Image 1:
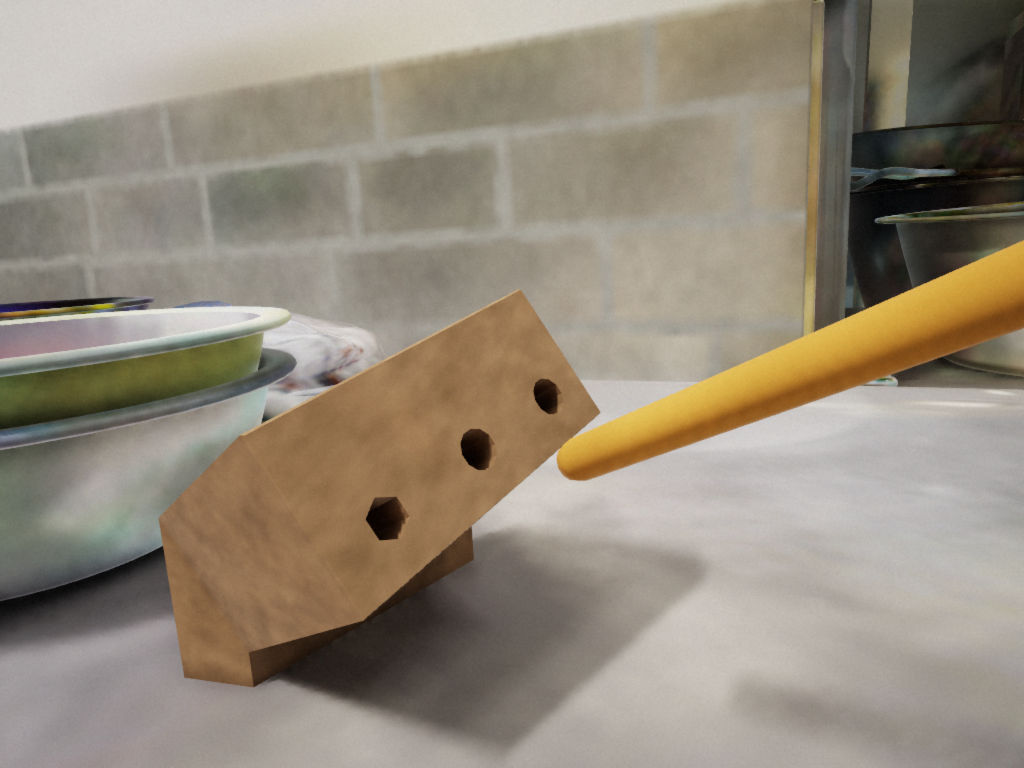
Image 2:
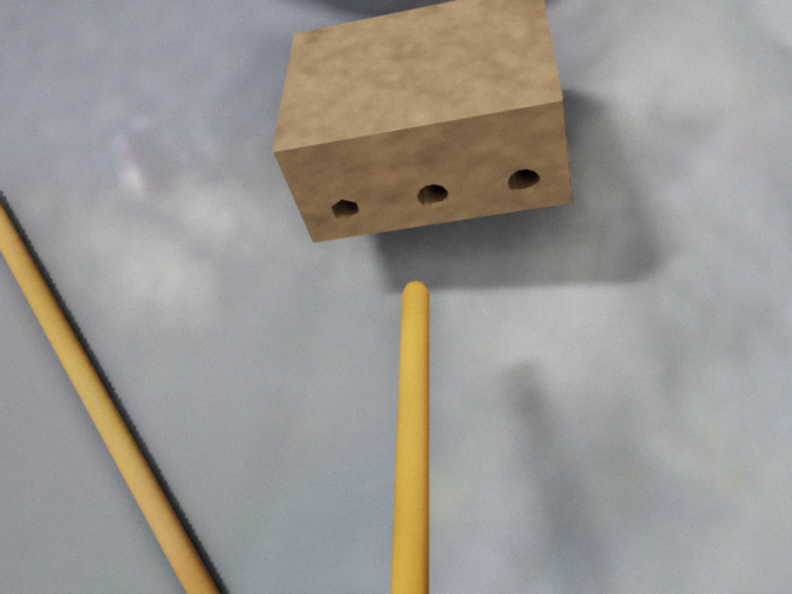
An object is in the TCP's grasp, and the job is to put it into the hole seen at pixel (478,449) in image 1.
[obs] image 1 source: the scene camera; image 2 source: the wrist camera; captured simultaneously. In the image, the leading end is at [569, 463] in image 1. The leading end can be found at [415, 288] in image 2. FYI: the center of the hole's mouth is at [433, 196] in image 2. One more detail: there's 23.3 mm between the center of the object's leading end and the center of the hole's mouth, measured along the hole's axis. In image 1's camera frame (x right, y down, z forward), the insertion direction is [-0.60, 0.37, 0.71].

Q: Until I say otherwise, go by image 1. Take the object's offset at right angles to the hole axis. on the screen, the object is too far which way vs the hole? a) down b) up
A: a
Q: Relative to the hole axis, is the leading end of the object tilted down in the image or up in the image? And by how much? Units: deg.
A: 1° up
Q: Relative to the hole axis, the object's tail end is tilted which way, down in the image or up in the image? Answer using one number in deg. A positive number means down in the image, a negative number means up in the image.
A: 1
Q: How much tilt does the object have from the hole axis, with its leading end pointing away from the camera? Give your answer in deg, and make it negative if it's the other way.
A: 1
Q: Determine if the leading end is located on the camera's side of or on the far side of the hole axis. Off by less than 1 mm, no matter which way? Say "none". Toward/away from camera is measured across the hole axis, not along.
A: Camera's side
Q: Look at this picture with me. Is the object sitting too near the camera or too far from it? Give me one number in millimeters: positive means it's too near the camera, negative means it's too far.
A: +5 mm
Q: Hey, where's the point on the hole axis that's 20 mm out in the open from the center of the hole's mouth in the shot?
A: [549, 411]
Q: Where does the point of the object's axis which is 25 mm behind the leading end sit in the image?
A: [704, 410]
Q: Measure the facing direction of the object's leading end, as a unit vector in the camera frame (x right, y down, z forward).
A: [-0.60, 0.34, 0.72]
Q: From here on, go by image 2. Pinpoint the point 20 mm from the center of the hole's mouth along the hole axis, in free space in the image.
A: [433, 253]
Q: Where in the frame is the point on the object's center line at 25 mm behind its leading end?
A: [414, 373]
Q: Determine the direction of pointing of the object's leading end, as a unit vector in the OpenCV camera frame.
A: [0.03, -0.77, 0.64]
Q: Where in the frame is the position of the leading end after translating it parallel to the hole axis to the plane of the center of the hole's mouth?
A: [416, 221]
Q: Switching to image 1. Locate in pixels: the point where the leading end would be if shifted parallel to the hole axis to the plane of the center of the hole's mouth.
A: [481, 501]
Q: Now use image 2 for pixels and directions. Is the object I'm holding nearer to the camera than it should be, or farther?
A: It's farther than it should be.
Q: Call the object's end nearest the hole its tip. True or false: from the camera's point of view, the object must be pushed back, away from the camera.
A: False
